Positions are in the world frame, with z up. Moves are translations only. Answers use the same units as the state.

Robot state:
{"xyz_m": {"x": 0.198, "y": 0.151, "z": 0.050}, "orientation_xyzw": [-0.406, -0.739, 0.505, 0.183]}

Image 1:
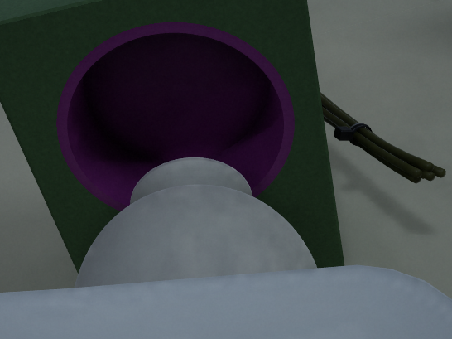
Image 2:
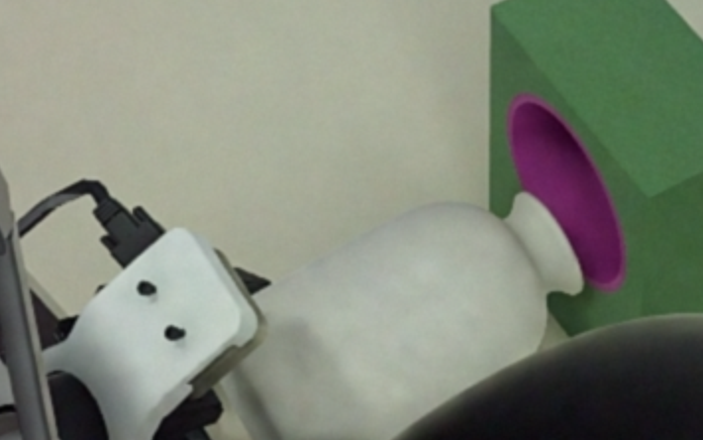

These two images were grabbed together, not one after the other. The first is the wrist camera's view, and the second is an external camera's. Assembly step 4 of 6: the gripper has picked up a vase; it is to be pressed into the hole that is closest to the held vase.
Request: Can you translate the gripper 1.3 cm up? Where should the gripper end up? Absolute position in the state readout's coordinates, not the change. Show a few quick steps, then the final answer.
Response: Now at {"x": 0.198, "y": 0.151, "z": 0.050}
Move by {"x": 0.000, "y": 0.000, "z": 0.013}
x: 0.198 + 0.000 = 0.198
y: 0.151 + 0.000 = 0.151
z: 0.050 + 0.013 = 0.063
=> {"x": 0.198, "y": 0.151, "z": 0.063}

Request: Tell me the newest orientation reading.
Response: [-0.406, -0.739, 0.505, 0.183]
